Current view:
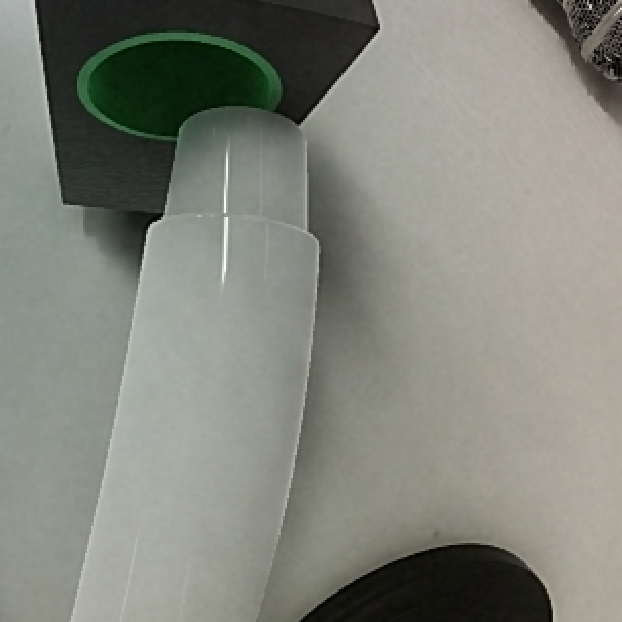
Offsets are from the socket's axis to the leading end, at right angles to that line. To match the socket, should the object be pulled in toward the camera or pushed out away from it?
Pulled in
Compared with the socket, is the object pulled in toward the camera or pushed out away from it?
Pushed out
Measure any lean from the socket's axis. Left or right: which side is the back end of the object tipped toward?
Left
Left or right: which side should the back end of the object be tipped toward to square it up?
Right
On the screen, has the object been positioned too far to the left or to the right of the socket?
It has been positioned too far to the right.
